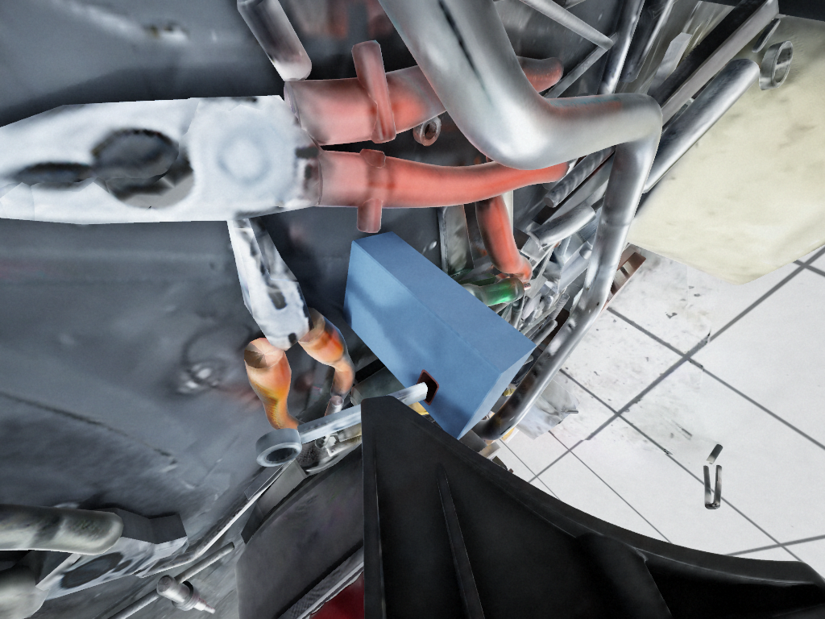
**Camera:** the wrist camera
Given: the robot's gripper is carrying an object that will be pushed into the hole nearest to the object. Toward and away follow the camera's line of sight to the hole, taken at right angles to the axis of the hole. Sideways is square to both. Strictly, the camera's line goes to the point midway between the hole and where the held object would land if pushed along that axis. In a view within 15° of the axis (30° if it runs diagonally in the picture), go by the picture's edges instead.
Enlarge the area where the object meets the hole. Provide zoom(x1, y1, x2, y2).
zoom(390, 350, 490, 450)
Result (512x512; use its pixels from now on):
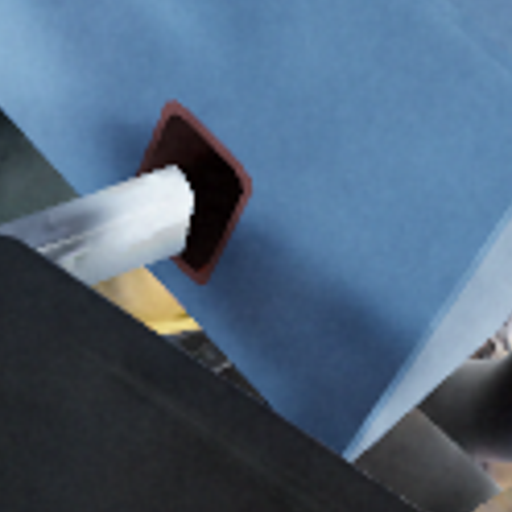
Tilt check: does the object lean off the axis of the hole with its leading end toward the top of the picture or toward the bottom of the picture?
down
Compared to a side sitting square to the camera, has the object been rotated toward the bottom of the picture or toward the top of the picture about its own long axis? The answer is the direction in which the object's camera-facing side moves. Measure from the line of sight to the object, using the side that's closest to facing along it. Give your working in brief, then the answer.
Across its leading end, its midline runs from (169, 191) to (188, 226)
Square to the camera, that would run from (171, 188) to (186, 230)
So it's rolled about 28° toward the top of the picture
So: up
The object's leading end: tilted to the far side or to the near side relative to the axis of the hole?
near side
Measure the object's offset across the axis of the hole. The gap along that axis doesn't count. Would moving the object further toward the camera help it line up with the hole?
No
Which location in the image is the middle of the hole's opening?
(186, 194)
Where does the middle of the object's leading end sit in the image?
(178, 208)
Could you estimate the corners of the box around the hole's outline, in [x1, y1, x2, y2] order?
[131, 105, 248, 280]
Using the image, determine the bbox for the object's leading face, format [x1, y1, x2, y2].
[164, 160, 193, 255]
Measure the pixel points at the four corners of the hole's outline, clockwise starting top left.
(172, 105), (248, 182), (200, 280), (131, 205)
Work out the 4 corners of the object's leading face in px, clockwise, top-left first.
(174, 160), (193, 196), (182, 255), (164, 220)
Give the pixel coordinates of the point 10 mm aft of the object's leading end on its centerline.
(65, 249)
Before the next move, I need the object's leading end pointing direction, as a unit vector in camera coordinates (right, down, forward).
[0.91, -0.24, 0.33]
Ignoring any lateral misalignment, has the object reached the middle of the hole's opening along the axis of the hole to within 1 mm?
no
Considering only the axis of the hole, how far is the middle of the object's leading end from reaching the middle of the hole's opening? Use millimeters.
6.7 mm
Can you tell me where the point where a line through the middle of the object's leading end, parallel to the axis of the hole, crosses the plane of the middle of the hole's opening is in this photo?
(234, 171)
